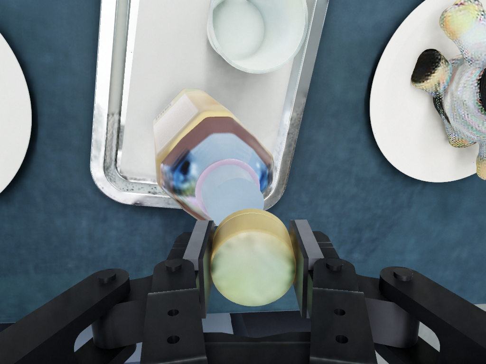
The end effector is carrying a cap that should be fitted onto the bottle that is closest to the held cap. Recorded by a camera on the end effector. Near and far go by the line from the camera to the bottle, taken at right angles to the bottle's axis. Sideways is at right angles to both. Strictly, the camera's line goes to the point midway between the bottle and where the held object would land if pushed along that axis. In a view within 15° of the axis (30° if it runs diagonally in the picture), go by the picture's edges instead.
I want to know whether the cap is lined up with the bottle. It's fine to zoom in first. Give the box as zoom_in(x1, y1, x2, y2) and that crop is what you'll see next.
zoom_in(140, 160, 320, 340)
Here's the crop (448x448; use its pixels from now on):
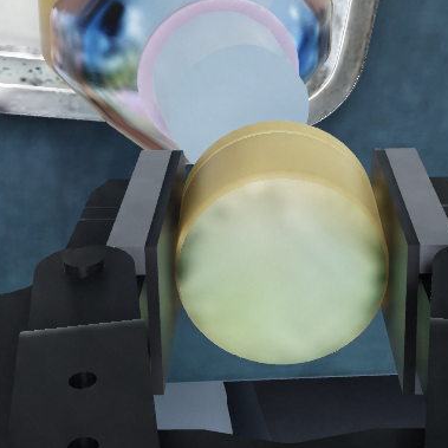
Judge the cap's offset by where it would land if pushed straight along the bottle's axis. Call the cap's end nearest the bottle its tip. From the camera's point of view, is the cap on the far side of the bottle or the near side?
The far side
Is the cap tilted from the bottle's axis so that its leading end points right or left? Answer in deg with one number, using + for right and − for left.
+11
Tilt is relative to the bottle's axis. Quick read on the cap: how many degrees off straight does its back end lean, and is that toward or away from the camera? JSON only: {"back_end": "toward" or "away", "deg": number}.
{"back_end": "toward", "deg": 7}
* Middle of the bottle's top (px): (240, 112)
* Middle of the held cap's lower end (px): (277, 210)
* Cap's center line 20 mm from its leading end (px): (280, 271)
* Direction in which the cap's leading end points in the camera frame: [0.00, -0.29, 0.96]
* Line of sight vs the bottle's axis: 25 degrees
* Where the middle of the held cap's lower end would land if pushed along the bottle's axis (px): (246, 149)
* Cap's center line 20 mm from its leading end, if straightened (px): (309, 273)
